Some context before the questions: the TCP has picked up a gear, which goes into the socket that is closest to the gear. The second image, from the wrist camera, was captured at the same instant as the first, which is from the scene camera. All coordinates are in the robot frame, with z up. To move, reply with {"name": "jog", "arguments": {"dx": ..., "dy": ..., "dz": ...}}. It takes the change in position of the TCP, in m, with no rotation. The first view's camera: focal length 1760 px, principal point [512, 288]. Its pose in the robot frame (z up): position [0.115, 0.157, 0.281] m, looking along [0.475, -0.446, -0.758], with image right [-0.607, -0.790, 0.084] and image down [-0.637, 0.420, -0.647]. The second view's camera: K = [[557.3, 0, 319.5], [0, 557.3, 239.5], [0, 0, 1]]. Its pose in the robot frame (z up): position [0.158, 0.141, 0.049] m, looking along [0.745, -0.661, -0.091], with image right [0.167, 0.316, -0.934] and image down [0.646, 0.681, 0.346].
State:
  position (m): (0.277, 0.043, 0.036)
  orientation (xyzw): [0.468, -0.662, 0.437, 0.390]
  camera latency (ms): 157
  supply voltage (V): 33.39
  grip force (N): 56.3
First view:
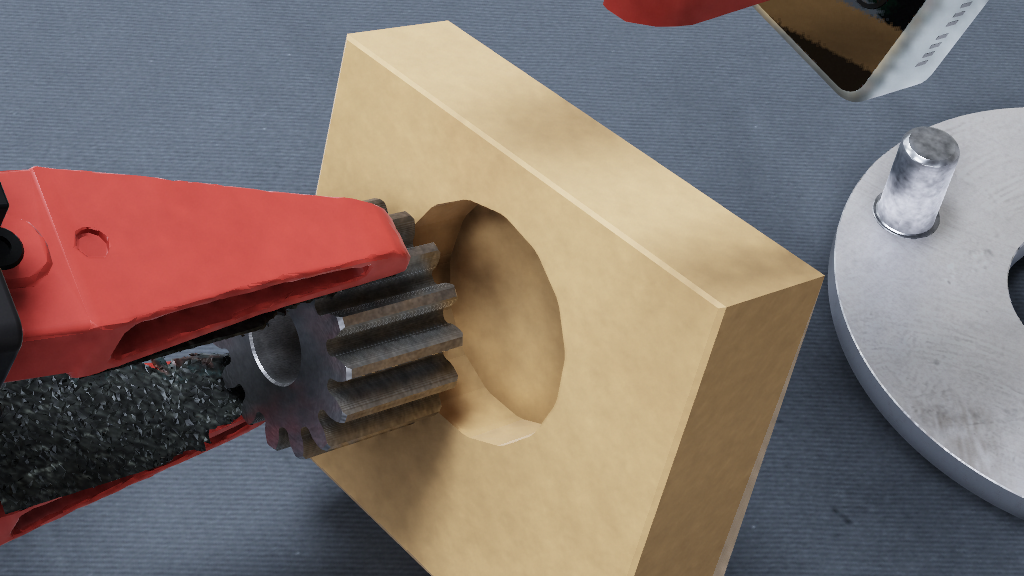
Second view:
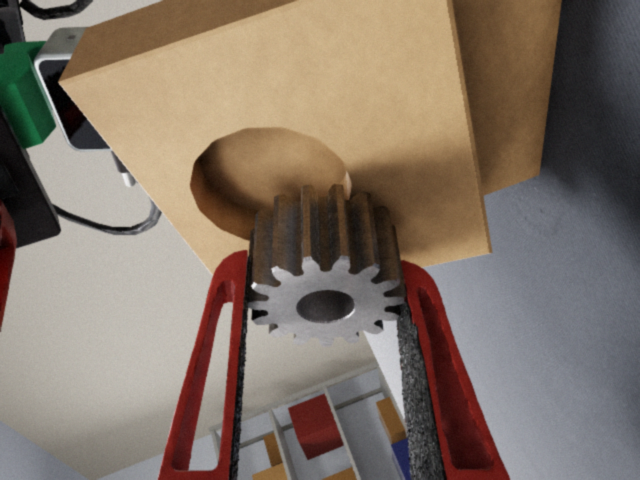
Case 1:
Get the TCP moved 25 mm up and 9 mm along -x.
{"name": "jog", "arguments": {"dx": -0.009, "dy": 0.000, "dz": 0.025}}
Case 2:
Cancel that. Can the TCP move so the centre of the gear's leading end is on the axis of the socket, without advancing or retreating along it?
{"name": "jog", "arguments": {"dx": -0.017, "dy": -0.004, "dz": 0.011}}
